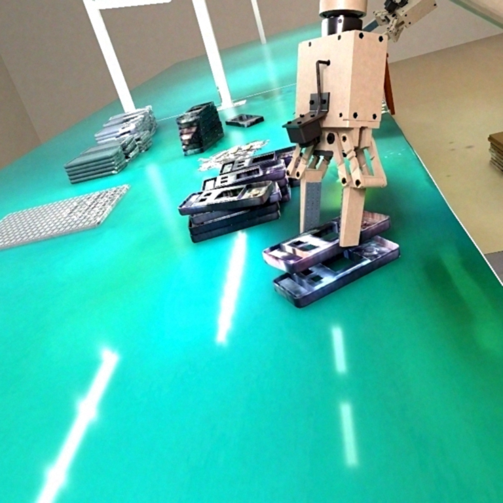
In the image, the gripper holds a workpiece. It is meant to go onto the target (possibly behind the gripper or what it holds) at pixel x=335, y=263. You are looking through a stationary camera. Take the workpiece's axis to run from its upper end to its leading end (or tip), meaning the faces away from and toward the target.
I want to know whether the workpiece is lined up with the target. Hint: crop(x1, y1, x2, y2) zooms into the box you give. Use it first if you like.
crop(170, 150, 400, 380)
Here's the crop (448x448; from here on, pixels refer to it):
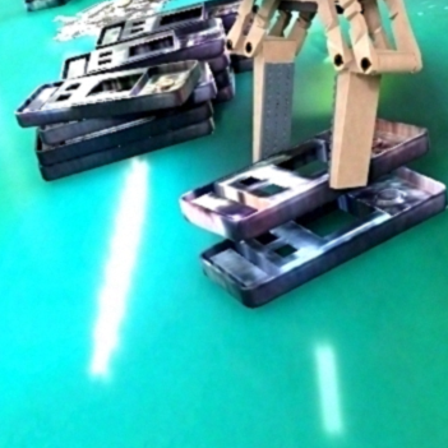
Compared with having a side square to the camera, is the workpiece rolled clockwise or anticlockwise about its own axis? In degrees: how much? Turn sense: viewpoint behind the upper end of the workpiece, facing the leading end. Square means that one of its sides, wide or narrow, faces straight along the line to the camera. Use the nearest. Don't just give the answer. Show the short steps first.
Across its leading end, its midline runs from (208, 231) to (398, 142)
Square to the camera, that would run from (187, 206) to (433, 162)
So it's rolled about 36° anticlockwise
So: 36° anticlockwise
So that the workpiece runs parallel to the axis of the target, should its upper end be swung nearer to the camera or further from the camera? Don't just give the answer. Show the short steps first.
Leading end at (308, 184)
10 mm back along its center line: (305, 167)
If it were straight, that would be at (304, 167)
The difference has a component of 0.6 px further from the camera
At about 0.83 px/mm, that's 0.6 / 0.83 = 0.7 mm
Its upper end leans asin(0.7 / 10) = 4° that way, so its leading end points nearer to the camera
So: nearer
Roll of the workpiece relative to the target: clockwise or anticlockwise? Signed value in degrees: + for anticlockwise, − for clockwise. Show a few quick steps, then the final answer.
Across its leading end, its midline runs from (208, 231) to (398, 142)
Matched to the target, that would run from (200, 227) to (408, 144)
So it's rolled about 7° anticlockwise
So: 7
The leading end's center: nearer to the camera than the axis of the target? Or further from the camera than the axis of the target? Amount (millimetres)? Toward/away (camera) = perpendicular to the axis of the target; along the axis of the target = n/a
1.4 mm nearer
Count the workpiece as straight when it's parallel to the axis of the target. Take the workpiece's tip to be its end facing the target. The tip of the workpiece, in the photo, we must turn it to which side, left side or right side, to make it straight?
right
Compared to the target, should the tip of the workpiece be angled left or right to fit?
Right.
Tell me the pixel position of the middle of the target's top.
(321, 220)
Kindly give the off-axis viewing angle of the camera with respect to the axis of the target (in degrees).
61
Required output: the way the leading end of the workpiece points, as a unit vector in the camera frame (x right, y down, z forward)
[0.22, 0.91, 0.36]
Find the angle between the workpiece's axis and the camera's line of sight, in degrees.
68
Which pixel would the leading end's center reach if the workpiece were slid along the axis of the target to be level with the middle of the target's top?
(317, 222)
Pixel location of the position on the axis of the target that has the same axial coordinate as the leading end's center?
(312, 182)
